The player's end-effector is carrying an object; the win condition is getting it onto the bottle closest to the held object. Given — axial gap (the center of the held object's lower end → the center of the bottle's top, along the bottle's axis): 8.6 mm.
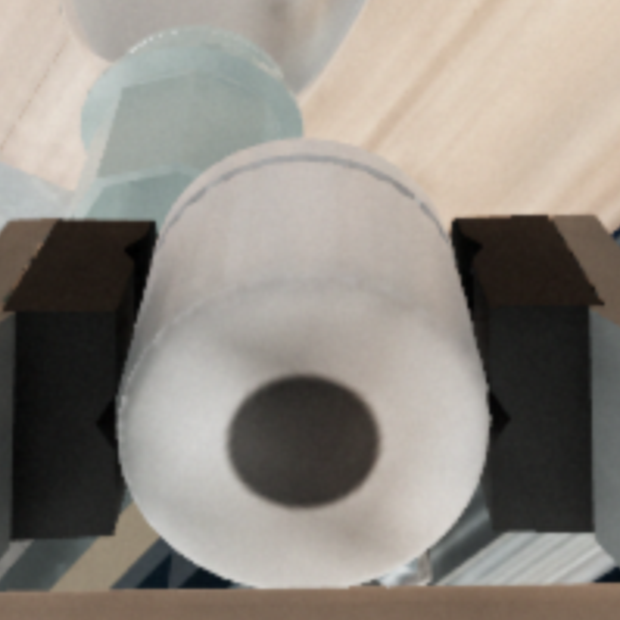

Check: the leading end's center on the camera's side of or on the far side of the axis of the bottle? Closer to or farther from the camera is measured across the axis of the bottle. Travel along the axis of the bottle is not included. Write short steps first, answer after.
Leading end at [304, 273], bottle at [172, 243]
Gap along the axis ≈ 8.6 mm
Pushed straight on, it lands at [304, 199]
Its miss has a component of 53.1 px towards the camera
Scale that way ≈ 5.95 px/mm
Offset = 53.1 / 5.95 = 8.9 mm
Final answer: Camera's side
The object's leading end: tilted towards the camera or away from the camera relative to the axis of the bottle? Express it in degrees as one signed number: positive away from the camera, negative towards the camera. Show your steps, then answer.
Leading end at [304, 273]
10 mm back along its center line: [303, 360]
If it were straight, that would be at [302, 380]
The difference has a component of 16.3 px towards the camera
At about 6.83 px/mm, that's 16.3 / 6.83 = 2.4 mm
Its rear end leans asin(2.4 / 10) = 14° that way, so its leading end points away from the camera
Final answer: 14
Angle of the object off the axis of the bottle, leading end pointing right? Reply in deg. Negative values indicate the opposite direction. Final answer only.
1
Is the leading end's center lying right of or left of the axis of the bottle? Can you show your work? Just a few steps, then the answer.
Leading end at [304, 273], bottle at [172, 243]
Gap along the axis ≈ 8.6 mm
Pushed straight on, it lands at [304, 199]
Its miss has a component of 127.3 px right
Scale that way ≈ 8.51 px/mm
Offset = 127.3 / 8.51 = 15.0 mm
Final answer: Right
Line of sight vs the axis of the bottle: 55°
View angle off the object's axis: 42°
